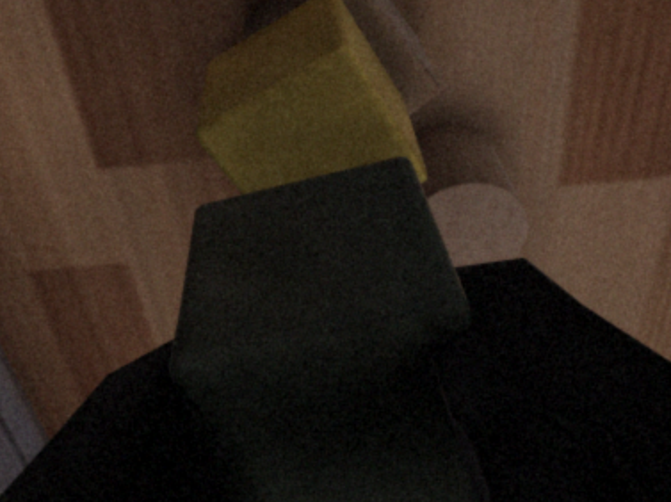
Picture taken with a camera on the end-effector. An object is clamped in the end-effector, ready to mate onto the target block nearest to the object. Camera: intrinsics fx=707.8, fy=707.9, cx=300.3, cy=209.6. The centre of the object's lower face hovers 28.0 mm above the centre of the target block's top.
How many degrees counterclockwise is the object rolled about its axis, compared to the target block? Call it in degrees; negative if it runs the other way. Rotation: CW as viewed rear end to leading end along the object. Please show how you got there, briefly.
Across its leading end, its midline runs from (223, 295) to (428, 251)
Matched to the target block, that would run from (238, 319) to (417, 223)
So it's rolled about 19° clockwise
Answer: -19
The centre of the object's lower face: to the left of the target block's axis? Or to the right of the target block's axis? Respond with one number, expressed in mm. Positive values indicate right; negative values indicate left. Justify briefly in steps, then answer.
Leading end at (324, 273), target block at (314, 159)
Gap along the axis ≈ 28.0 mm
Pushed straight on, it lands at (314, 159)
Its miss has a component of 0.1 px right
Scale that way ≈ 6.28 px/mm
Offset = 0.1 / 6.28 = 0.0 mm
Answer: 0.0
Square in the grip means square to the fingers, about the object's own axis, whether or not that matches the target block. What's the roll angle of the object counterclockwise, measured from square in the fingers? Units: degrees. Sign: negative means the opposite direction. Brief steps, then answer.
Across its leading end, its midline runs from (223, 295) to (428, 251)
Square in the fingers, that would run from (227, 302) to (426, 242)
So it's rolled about 6° clockwise
Answer: -6
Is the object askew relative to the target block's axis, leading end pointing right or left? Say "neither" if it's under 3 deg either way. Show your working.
Leading end at (324, 273)
20 mm back along its center line: (337, 386)
If it were straight, that would be at (335, 397)
The difference has a component of 2.7 px right
At about 9.69 px/mm, that's 2.7 / 9.69 = 0.3 mm
Its rear end leans asin(0.3 / 20) = 1° that way, so its leading end points left
Answer: neither
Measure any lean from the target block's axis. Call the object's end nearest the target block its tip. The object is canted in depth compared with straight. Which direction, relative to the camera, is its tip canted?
Away from the camera
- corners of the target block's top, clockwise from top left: (190, 136), (345, 43), (432, 181), (288, 255)
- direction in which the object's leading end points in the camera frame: [-0.04, -0.50, 0.86]
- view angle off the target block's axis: 31 deg
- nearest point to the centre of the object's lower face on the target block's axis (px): (324, 273)
